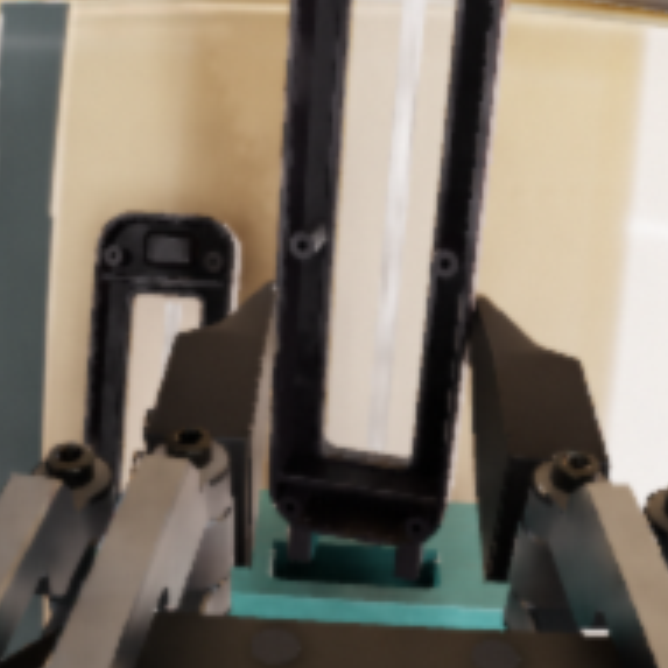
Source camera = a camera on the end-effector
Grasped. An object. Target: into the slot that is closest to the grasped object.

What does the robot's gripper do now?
Turn the object 11° counterclockwise, as seen from its rear end. Shift the object 5.2 mm away from the camera. Then push it straight in.
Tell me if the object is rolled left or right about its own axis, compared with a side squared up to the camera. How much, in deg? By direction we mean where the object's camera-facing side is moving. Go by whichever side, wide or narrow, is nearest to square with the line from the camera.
9° left
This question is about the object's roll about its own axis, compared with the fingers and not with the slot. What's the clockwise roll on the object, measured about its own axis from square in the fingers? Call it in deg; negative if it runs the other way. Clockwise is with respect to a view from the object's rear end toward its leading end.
12
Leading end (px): (355, 559)
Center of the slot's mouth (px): (355, 564)
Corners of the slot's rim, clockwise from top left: (273, 540), (437, 550), (440, 589), (267, 578)
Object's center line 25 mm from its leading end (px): (364, 438)
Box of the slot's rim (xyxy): [267, 540, 440, 589]
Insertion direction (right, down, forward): [-0.07, 0.86, 0.50]
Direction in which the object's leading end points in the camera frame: [-0.08, 0.86, 0.50]
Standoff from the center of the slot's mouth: 4.5 mm
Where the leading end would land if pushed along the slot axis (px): (354, 579)
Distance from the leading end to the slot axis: 5.2 mm
